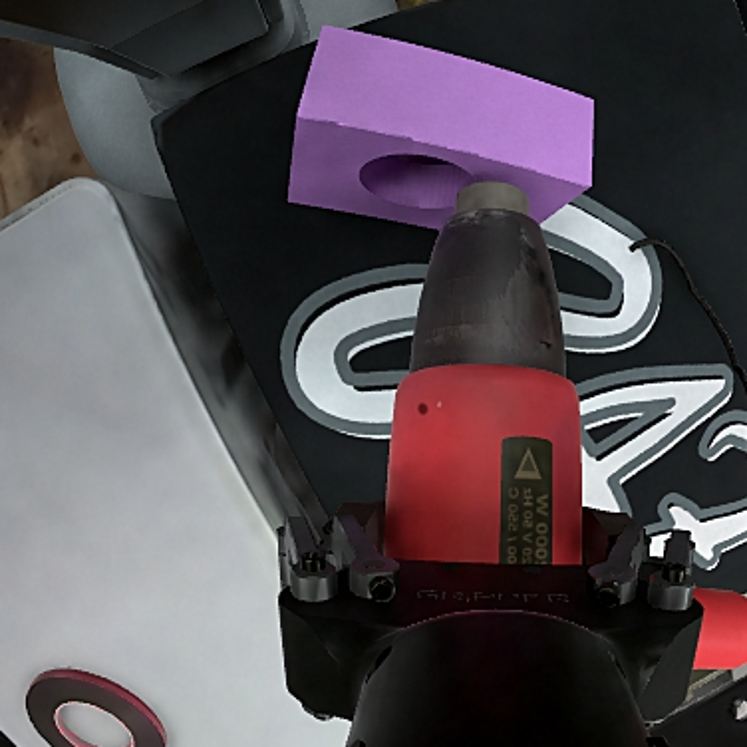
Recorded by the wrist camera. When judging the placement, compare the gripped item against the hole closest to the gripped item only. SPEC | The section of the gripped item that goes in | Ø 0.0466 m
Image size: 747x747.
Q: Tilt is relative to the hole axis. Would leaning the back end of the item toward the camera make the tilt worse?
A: Yes
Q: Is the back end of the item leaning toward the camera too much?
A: Yes
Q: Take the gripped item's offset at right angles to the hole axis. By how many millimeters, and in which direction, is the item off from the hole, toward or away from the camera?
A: 3.7 mm toward the camera
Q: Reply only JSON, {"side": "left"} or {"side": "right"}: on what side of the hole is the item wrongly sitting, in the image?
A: {"side": "right"}
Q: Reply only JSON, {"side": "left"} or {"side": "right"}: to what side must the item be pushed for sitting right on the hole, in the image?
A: {"side": "left"}
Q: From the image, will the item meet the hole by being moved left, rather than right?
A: Yes
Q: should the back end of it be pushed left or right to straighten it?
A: left
